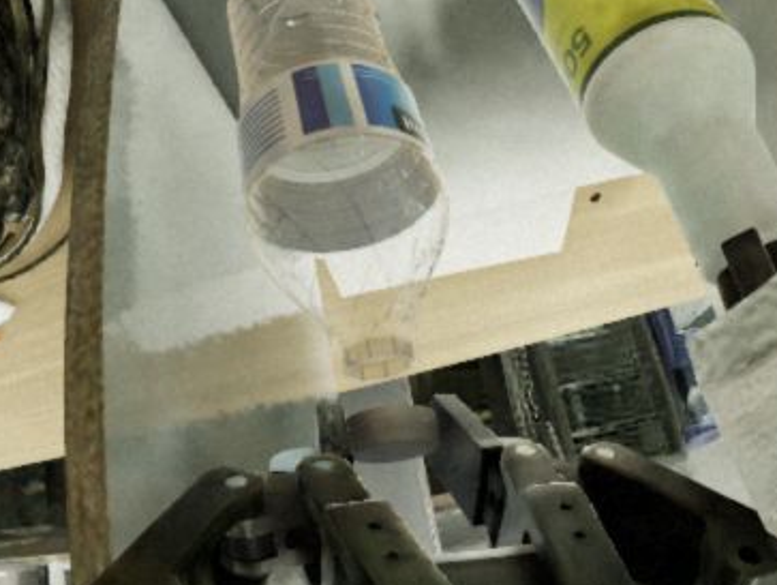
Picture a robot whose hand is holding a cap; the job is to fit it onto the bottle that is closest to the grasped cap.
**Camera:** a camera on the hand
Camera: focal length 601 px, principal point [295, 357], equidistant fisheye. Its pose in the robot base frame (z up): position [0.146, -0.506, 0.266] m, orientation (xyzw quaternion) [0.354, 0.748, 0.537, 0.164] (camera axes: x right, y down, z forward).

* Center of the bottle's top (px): [379, 368]
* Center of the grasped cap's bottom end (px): [388, 419]
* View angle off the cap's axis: 73°
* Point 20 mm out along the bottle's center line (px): [392, 435]
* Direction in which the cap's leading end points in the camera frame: [-0.07, -0.92, 0.40]
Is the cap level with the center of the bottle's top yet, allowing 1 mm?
No
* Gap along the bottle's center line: 15.5 mm
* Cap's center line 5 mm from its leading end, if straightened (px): [392, 437]
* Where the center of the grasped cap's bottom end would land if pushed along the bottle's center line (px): [378, 368]
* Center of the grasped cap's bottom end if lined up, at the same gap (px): [389, 420]
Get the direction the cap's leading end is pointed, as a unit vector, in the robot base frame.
[-0.03, 0.07, -1.00]
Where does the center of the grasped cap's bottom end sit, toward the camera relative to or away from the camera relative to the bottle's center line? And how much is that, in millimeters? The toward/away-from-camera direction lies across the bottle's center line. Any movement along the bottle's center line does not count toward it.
0.4 mm toward
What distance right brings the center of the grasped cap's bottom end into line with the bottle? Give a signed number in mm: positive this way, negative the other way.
+0.1
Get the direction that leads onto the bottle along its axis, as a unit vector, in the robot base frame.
[0.00, 0.00, -1.00]
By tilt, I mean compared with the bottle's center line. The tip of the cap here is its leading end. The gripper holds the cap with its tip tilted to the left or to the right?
The tip is tilted to the right.
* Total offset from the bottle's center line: 0.4 mm
